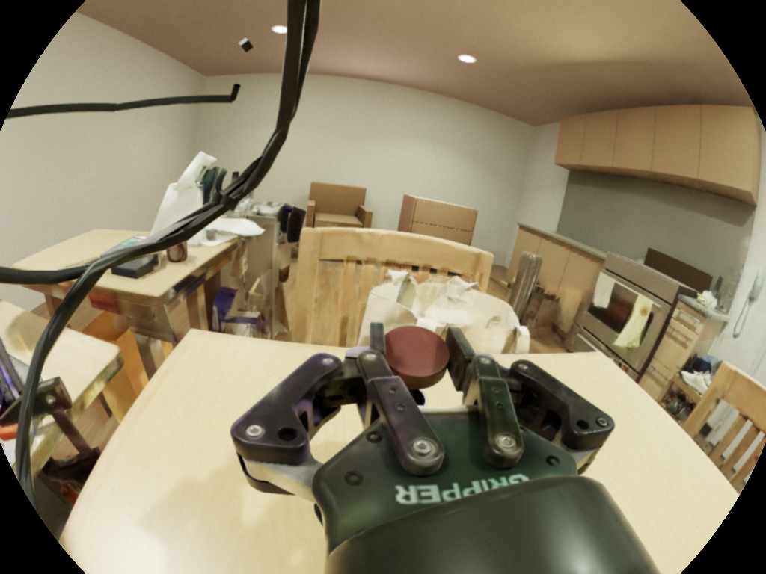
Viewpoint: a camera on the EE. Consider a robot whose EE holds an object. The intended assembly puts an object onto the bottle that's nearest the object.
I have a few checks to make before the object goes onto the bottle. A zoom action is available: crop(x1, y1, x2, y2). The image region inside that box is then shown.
crop(350, 290, 520, 460)
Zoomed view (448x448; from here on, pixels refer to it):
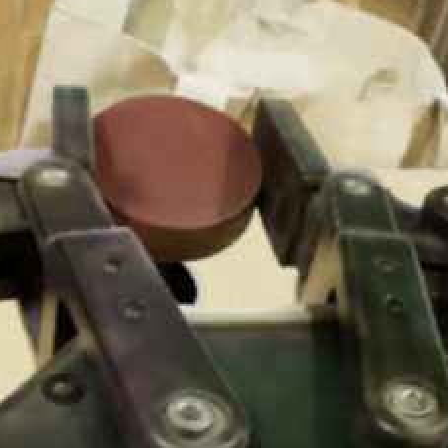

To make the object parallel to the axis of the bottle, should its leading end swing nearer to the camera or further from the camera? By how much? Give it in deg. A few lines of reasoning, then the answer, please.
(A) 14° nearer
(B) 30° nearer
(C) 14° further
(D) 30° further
If it were straight, the object would be seen about 56° from end-on
It's seen about 42° from end-on
Its back end leans 56 - 42 = 14° nearer to the camera, so its leading end points further from the camera
Answer: A

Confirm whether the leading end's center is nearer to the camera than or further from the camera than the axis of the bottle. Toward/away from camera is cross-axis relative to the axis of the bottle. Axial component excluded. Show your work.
Leading end at (164, 187), bottle at (140, 281)
Gap along the axis ≈ 36.2 mm
Pushed straight on, it lands at (133, 300)
Its miss has a component of 20.3 px nearer to the camera
Scale that way ≈ 2.6 px/mm
Offset = 20.3 / 2.6 = 7.8 mm
Answer: nearer
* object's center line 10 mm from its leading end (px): (172, 157)
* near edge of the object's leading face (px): (144, 259)
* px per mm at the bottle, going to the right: 3.9
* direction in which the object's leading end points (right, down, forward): [-0.10, 0.82, 0.56]
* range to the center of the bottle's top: 19.9 cm
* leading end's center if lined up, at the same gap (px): (170, 170)
